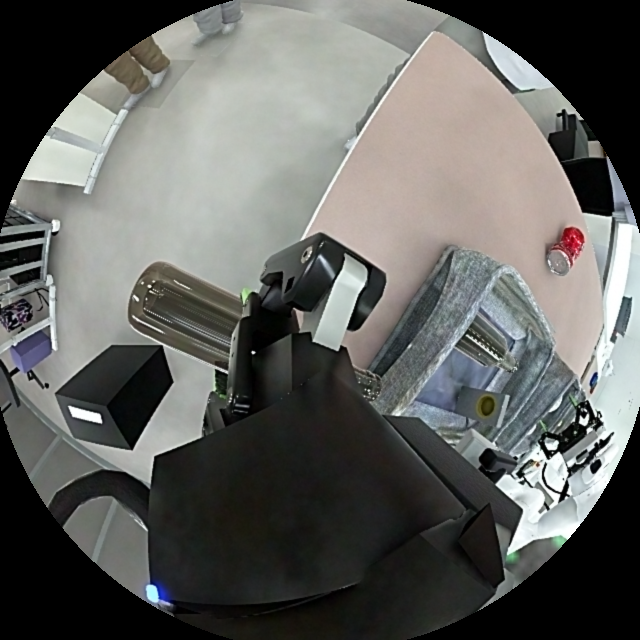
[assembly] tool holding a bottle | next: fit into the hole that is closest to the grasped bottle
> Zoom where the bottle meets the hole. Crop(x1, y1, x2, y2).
crop(320, 280, 500, 460)
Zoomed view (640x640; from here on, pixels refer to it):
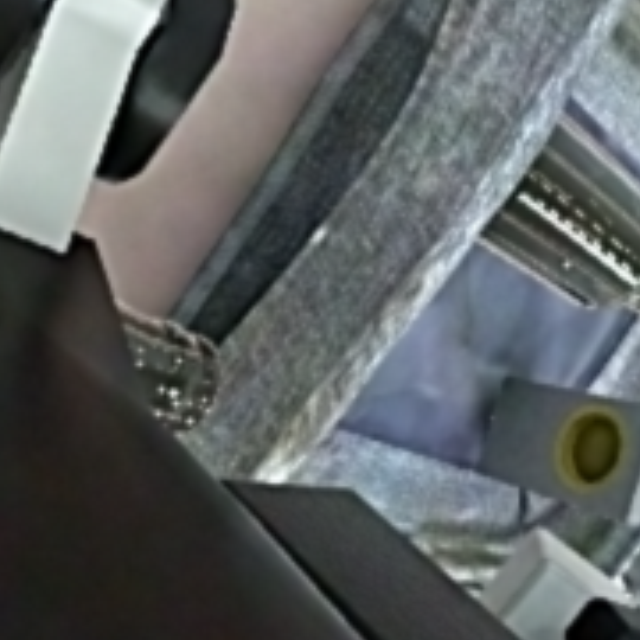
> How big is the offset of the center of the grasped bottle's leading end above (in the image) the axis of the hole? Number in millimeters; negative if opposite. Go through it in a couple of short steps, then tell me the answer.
Leading end at (188, 387), hole at (590, 448)
Gap along the axis ≈ 199.8 mm
Pushed straight in, it lands at (586, 466)
Its miss has a component of 18.4 px toward the bottom of the picture
Scale that way ≈ 2.55 px/mm
Offset = 18.4 / 2.55 = 7.2 mm
Answer: -7.2
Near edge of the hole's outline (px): (619, 452)
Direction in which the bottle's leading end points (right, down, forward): [0.85, 0.40, 0.33]
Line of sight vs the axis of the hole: 29 degrees
